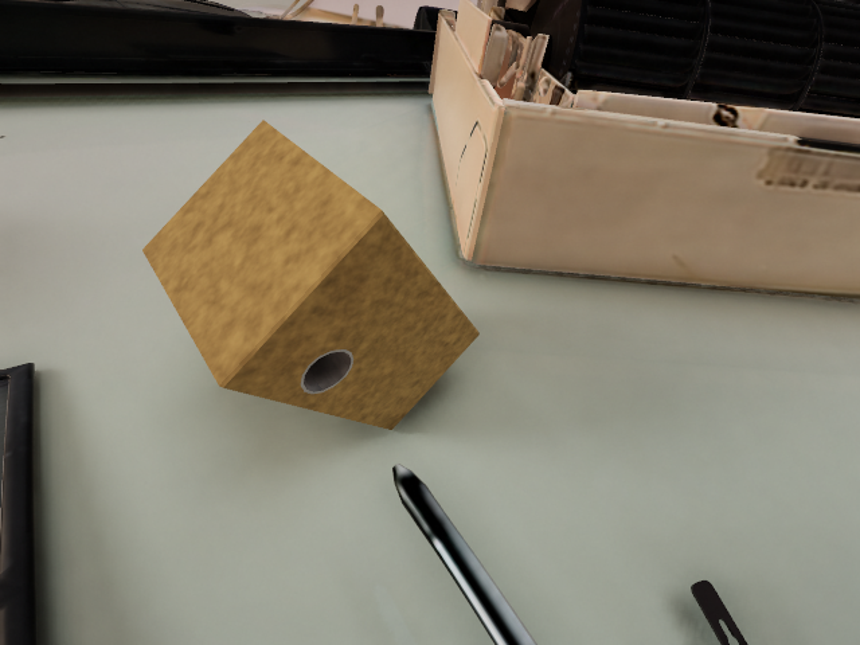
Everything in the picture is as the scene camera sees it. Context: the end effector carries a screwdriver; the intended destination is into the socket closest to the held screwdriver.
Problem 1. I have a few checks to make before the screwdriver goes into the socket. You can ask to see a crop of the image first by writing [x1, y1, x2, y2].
[250, 240, 550, 540]
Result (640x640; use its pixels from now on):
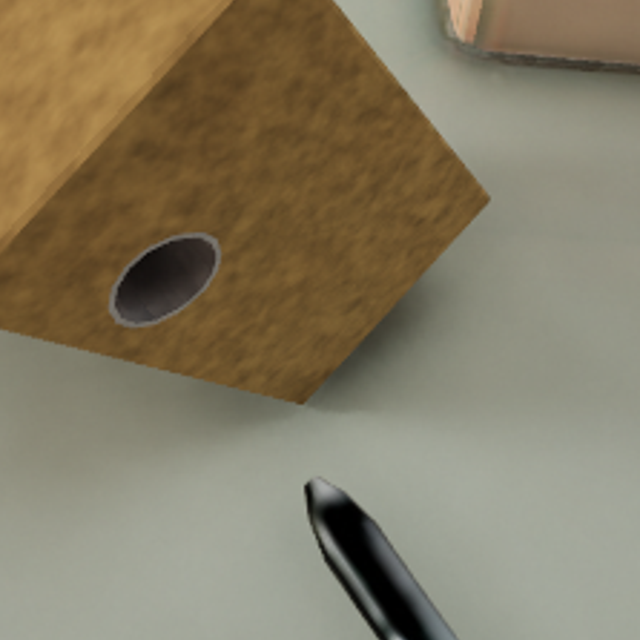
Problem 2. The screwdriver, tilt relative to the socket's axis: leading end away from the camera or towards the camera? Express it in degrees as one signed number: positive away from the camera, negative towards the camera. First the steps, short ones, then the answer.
If it were straight, the screwdriver would be seen about 71° from end-on
It's seen about 67° from end-on
Its rear end leans 71 - 67 = 4° towards the camera, so its leading end points away from the camera
=> 4
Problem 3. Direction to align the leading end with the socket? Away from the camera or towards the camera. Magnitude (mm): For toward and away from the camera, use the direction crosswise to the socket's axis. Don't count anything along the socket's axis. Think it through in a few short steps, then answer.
Leading end at [311, 481], socket at [167, 279]
Gap along the axis ≈ 23.4 mm
Pushed straight in, it lands at [169, 300]
Its miss has a component of 18.0 px away from the camera
Scale that way ≈ 5.78 px/mm
Offset = 18.0 / 5.78 = 3.1 mm
=> towards, 3.1 mm
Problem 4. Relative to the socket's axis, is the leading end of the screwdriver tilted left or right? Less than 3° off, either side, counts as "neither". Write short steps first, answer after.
Leading end at [311, 481]
10 mm back along its center line: [376, 584]
If it were straight, that would be at [386, 578]
The difference has a component of 11.2 px left
At about 13.33 px/mm, that's 11.2 / 13.33 = 0.8 mm
Its rear end leans asin(0.8 / 10) = 5° that way, so its leading end points right
=> right
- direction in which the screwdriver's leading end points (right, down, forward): [-0.56, -0.59, 0.58]
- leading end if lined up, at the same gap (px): [313, 463]
